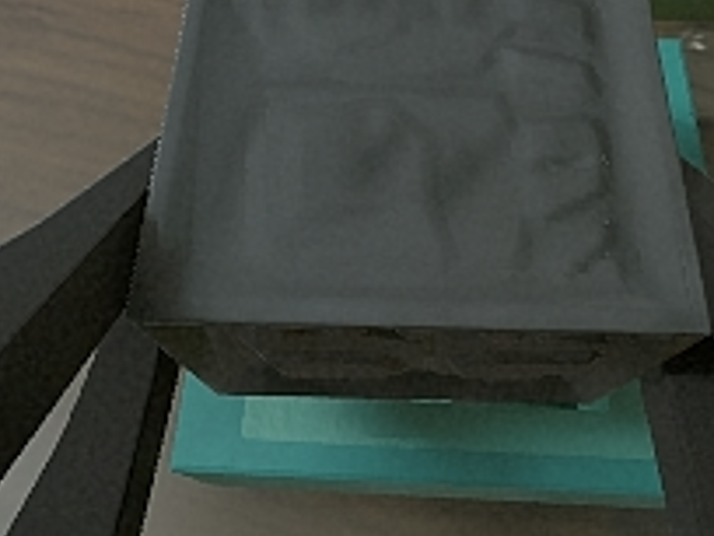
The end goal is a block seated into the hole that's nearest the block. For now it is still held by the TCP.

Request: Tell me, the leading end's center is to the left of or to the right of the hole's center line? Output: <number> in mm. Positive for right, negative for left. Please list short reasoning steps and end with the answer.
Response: Leading end at (406, 204), hole at (447, 232)
Gap along the axis ≈ 25.7 mm
Pushed straight in, it lands at (402, 249)
Its miss has a component of 41.6 px left
Scale that way ≈ 5.42 px/mm
Offset = 41.6 / 5.42 = 7.7 mm
Answer: -7.7

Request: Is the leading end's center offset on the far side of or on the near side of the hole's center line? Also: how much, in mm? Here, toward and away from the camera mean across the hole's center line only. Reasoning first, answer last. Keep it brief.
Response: Leading end at (406, 204), hole at (447, 232)
Gap along the axis ≈ 25.7 mm
Pushed straight in, it lands at (402, 249)
Its miss has a component of 24.8 px to the near side
Scale that way ≈ 5.63 px/mm
Offset = 24.8 / 5.63 = 4.4 mm
Answer: Near side, 4.4 mm

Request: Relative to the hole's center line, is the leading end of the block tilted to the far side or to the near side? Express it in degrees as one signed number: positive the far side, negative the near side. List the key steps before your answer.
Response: Leading end at (406, 204)
50 mm back along its center line: (418, 69)
If it were straight, that would be at (417, 64)
The difference has a component of 4.4 px to the near side
At about 8.12 px/mm, that's 4.4 / 8.12 = 0.5 mm
Its top leans asin(0.5 / 50) = 1° that way, so its leading end points to the far side
Answer: 1

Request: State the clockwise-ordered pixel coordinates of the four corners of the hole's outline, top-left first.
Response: (316, 90), (578, 101), (610, 411), (284, 394)

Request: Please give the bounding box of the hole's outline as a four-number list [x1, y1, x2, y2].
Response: [284, 90, 610, 411]

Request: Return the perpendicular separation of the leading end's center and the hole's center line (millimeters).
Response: 8.8 mm
